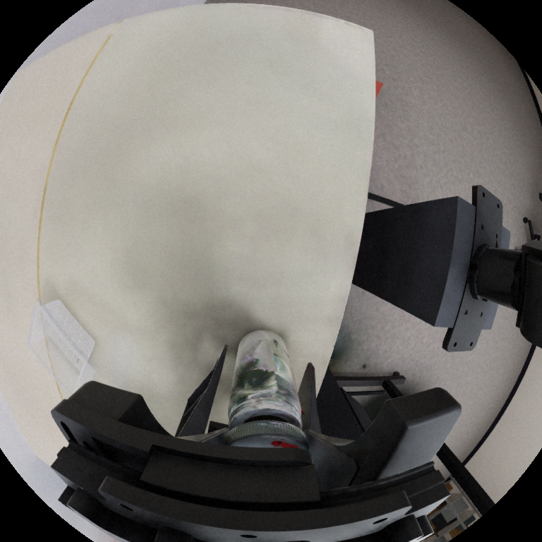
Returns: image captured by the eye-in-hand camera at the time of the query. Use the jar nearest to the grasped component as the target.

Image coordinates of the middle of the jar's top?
(265, 432)
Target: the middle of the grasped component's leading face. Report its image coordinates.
(265, 444)
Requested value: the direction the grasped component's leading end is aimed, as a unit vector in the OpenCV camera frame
[-0.05, -0.18, 0.98]
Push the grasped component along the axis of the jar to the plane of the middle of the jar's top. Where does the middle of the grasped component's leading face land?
(265, 441)
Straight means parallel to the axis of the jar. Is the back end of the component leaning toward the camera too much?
No
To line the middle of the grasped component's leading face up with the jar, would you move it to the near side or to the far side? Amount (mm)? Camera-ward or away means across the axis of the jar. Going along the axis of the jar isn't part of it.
near side, 10 mm
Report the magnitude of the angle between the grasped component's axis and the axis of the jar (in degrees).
2°
